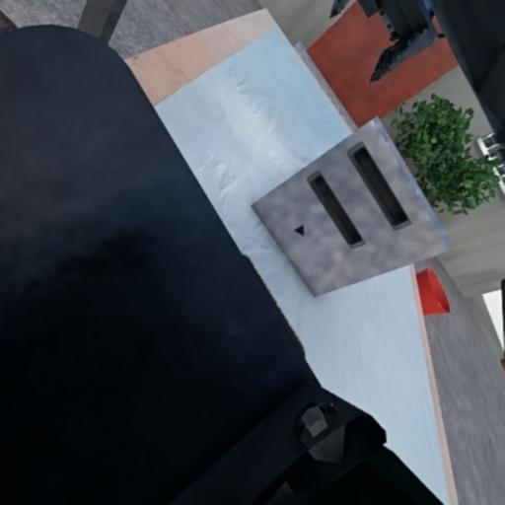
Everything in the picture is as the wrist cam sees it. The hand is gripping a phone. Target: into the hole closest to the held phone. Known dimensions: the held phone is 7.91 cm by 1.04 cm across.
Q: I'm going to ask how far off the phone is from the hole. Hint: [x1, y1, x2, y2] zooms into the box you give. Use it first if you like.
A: [120, 130, 430, 440]
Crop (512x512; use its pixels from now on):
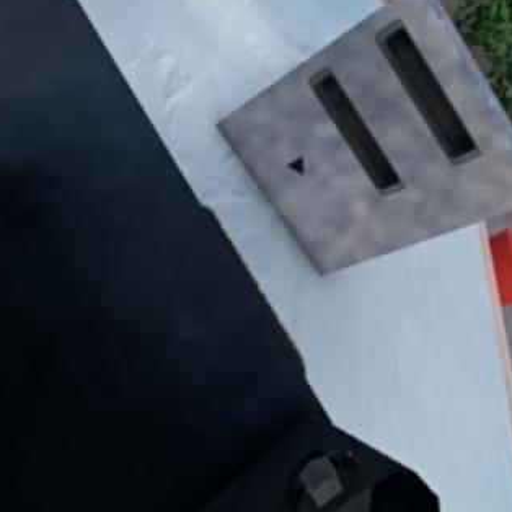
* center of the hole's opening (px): (356,134)
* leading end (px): (250,287)
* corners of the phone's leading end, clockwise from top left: (192,213), (211,202), (308,361), (287,368)
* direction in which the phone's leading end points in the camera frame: [0.40, -0.30, 0.87]
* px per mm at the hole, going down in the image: 1.4
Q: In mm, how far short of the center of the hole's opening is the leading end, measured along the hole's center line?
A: Unclear from this far: probably 163 to 197 mm. A closer look would help.
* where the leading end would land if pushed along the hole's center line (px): (353,133)
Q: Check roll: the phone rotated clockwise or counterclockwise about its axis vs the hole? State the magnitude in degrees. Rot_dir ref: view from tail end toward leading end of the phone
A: clockwise, 0.5°
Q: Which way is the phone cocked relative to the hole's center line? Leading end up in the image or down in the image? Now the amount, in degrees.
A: down, 10.7°
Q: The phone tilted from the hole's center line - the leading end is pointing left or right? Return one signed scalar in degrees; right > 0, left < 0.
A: -2.7
